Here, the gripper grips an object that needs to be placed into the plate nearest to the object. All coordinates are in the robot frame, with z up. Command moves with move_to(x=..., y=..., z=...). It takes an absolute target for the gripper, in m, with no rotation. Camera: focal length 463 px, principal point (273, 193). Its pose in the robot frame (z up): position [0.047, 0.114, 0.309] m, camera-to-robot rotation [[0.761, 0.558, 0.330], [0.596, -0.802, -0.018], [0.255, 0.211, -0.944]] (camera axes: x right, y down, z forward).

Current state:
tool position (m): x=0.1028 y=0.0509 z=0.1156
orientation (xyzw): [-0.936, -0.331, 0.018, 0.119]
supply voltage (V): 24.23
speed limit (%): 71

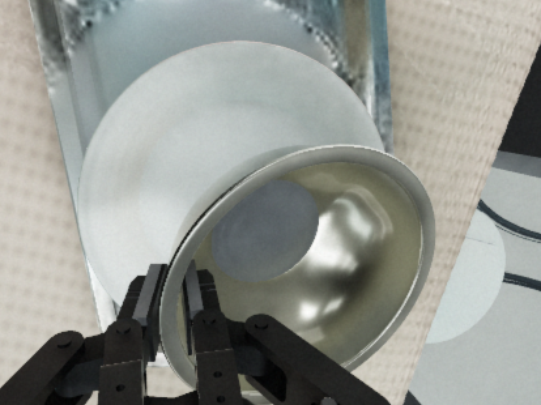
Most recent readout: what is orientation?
[-0.936, -0.331, 0.018, 0.119]
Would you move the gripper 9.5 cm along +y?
move_to(x=0.1028, y=0.1459, z=0.1156)
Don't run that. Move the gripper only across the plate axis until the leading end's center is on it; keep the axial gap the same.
move_to(x=0.0941, y=0.0540, z=0.1156)
